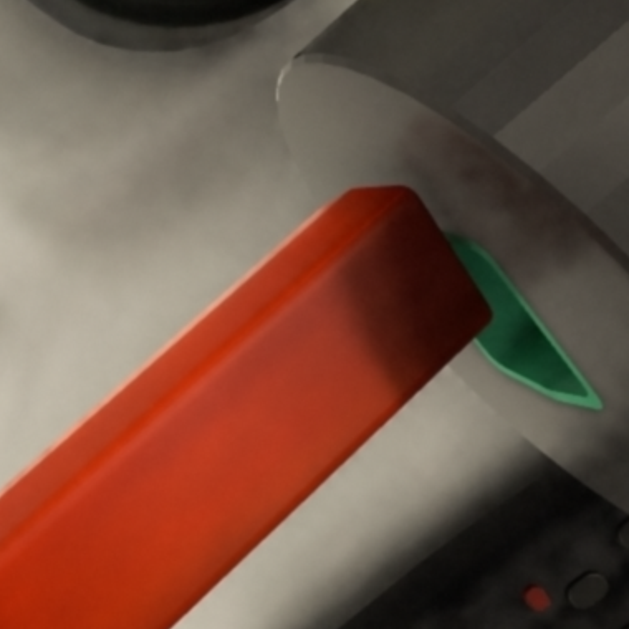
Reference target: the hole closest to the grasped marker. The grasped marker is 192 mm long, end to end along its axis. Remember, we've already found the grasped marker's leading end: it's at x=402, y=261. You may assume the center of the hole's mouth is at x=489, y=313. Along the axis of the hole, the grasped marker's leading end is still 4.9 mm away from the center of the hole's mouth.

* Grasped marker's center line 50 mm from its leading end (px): x=66, y=569
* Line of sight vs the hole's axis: 75°
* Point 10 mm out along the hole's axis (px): x=419, y=371
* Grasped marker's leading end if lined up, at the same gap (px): x=454, y=341
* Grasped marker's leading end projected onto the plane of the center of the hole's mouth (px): x=438, y=230

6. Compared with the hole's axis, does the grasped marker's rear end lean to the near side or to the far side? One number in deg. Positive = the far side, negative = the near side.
-19

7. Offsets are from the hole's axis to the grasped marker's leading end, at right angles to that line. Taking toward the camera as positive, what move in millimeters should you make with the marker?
-8.3 mm
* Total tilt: 19°
